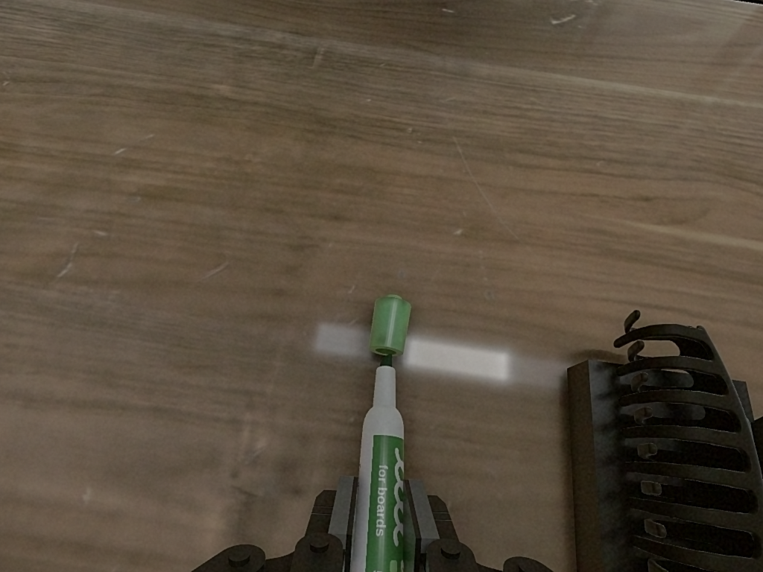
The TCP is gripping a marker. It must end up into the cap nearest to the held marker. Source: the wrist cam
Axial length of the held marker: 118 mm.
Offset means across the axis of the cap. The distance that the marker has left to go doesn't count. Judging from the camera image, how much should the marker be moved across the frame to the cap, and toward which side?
1.3 mm toward the left
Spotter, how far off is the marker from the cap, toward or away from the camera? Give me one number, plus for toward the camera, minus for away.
+5.3 mm
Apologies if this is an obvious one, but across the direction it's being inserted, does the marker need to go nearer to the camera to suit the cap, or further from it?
further
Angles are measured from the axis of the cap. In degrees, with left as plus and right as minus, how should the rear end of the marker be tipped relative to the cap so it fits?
+6°
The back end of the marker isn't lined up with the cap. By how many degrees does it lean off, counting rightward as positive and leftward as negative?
+6°
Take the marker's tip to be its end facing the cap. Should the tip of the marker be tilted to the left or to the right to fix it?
The tip should be tilted to the right.
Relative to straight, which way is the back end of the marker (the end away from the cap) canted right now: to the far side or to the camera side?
Camera side
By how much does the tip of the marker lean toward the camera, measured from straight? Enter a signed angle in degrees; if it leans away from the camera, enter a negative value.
-9°
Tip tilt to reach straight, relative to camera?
9° toward the camera.
